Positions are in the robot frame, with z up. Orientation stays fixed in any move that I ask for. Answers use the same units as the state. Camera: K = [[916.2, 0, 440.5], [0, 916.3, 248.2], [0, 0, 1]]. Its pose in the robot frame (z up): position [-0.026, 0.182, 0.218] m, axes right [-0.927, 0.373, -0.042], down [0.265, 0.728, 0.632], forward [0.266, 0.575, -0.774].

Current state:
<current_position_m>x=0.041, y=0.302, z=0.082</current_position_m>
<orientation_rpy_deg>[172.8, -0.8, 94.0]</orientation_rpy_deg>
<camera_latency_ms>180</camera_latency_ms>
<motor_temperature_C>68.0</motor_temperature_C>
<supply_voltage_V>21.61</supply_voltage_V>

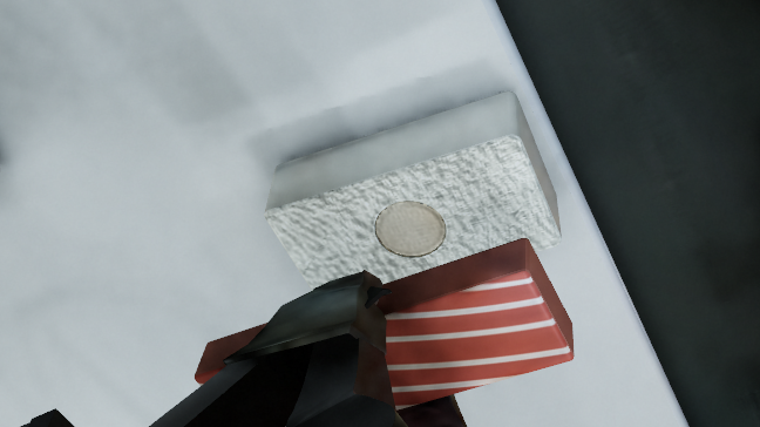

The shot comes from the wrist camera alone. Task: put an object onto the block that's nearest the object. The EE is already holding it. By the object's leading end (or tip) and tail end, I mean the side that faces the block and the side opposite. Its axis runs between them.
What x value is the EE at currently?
0.041
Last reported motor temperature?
68.0 C
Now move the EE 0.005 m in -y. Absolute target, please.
x=0.041, y=0.297, z=0.082
